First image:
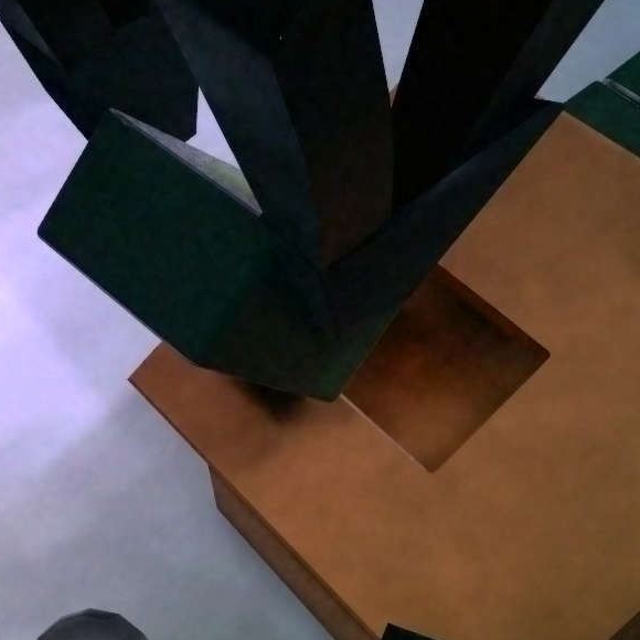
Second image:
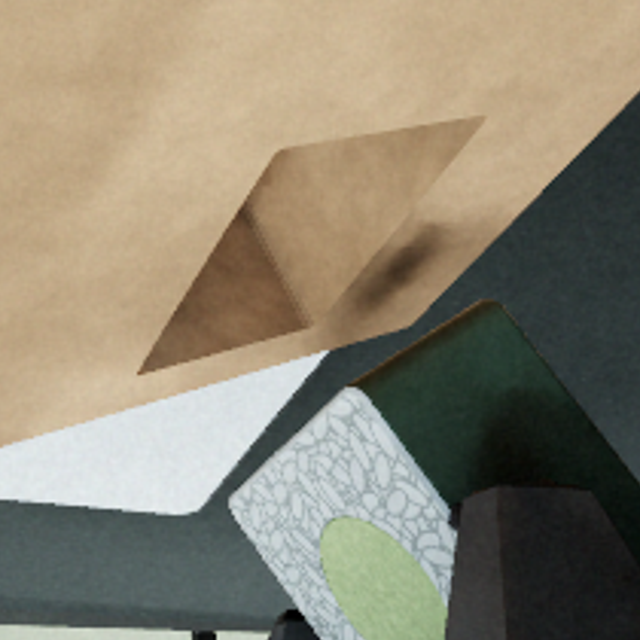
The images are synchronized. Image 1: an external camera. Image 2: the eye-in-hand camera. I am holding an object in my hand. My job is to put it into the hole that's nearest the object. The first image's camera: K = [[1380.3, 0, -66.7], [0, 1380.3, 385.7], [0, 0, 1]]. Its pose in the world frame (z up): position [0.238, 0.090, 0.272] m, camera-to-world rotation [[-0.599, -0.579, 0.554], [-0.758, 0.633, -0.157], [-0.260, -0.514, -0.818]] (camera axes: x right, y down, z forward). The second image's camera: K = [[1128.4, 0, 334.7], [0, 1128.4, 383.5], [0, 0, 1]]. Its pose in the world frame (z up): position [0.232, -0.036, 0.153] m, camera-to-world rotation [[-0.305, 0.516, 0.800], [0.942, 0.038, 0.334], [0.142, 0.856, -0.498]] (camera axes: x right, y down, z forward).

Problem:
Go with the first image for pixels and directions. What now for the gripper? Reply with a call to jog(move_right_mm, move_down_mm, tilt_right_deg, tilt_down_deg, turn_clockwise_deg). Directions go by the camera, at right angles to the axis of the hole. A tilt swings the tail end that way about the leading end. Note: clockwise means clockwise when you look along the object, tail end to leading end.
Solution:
jog(10.1, 5.8, 11, -5, 4)
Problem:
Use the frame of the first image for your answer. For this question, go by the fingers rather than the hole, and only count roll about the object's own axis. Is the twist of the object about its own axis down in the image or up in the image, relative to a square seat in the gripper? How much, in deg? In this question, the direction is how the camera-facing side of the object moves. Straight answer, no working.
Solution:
up, 4°
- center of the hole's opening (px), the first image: (392, 333)
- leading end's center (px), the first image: (292, 286)
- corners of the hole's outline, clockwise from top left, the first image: (359, 202), (554, 352), (429, 478), (252, 317)
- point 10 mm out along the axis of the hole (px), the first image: (369, 311)
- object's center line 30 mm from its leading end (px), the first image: (171, 239)
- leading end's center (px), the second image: (348, 403)
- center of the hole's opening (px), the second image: (298, 255)
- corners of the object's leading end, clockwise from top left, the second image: (222, 501), (348, 380), (495, 287), (347, 418)
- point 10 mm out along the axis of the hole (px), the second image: (343, 340)
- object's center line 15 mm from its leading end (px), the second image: (430, 517)
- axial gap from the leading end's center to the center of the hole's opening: 13.2 mm
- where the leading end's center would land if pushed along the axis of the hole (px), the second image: (294, 299)
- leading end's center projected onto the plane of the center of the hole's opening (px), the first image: (325, 315)
